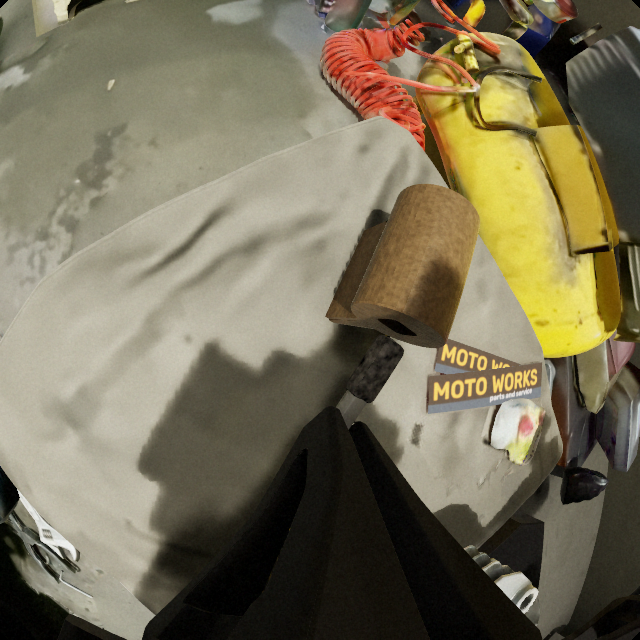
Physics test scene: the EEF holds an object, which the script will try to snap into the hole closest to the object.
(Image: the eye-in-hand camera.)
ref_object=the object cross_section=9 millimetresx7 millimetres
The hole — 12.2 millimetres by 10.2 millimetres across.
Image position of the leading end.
[393, 340]
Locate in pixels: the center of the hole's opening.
[397, 327]
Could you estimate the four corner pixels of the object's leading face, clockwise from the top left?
[377, 331], [391, 336], [408, 350], [395, 344]
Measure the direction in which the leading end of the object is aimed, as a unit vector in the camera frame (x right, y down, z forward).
[0.55, -0.84, 0.05]
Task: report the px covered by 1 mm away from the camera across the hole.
0.8
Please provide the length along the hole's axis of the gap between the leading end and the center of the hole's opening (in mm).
6 mm
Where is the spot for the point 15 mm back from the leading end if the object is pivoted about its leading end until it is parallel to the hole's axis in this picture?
[373, 387]
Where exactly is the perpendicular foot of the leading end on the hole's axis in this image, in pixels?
[390, 343]
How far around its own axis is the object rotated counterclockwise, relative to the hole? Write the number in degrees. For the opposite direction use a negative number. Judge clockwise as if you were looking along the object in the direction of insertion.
-1
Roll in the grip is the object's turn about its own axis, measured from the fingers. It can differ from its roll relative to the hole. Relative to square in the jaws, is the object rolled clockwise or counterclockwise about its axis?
clockwise
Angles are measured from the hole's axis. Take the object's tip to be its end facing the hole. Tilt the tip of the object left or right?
Left
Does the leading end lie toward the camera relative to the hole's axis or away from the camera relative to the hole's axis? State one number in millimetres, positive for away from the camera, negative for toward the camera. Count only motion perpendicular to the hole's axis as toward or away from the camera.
-5
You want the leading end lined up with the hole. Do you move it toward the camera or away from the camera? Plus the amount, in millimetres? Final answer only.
away, 5 mm
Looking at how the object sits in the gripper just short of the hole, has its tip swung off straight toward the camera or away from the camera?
Its tip has swung 5° toward the camera.
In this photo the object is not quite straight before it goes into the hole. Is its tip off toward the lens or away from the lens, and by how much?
Toward the lens, 5°
